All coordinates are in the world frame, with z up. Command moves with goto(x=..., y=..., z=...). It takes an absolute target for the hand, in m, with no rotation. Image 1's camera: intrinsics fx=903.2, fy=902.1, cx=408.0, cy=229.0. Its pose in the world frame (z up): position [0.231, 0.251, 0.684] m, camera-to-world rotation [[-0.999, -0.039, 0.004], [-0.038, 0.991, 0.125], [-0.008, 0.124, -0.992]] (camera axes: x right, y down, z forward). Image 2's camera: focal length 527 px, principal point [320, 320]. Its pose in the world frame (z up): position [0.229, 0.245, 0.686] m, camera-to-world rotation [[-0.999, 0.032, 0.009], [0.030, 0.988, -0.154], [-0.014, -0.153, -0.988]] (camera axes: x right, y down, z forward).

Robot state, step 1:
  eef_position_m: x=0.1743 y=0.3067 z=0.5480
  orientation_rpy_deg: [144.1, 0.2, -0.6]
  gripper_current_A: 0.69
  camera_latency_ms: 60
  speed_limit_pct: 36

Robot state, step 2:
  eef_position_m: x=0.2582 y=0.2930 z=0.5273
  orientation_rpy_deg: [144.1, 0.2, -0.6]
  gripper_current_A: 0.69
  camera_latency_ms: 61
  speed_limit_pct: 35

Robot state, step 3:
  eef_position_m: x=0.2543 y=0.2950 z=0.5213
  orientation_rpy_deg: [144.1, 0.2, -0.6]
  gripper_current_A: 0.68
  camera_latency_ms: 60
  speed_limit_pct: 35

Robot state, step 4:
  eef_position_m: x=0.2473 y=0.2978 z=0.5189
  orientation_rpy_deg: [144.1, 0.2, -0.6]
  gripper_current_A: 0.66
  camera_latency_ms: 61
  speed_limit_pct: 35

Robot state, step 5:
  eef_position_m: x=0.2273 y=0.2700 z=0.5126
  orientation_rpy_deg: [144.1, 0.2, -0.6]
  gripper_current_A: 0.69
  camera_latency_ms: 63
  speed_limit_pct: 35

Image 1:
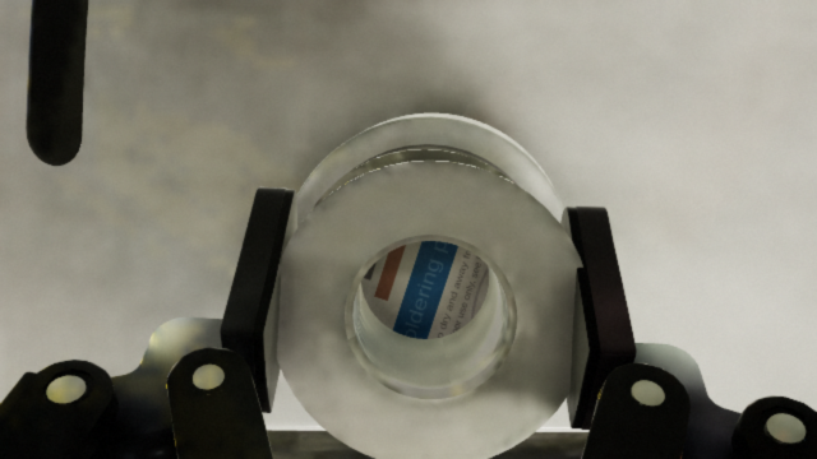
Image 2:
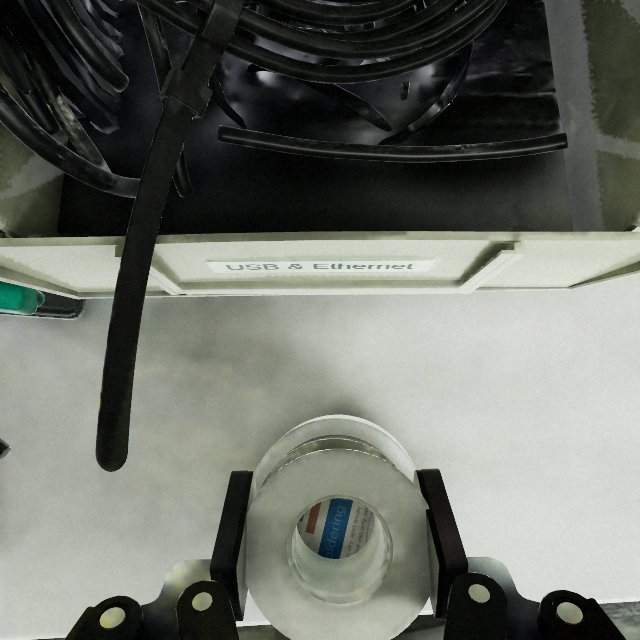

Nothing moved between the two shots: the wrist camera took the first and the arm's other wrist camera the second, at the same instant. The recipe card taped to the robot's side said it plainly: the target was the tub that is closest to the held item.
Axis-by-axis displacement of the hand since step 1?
x=0.0530 y=-0.0367 z=-0.0354
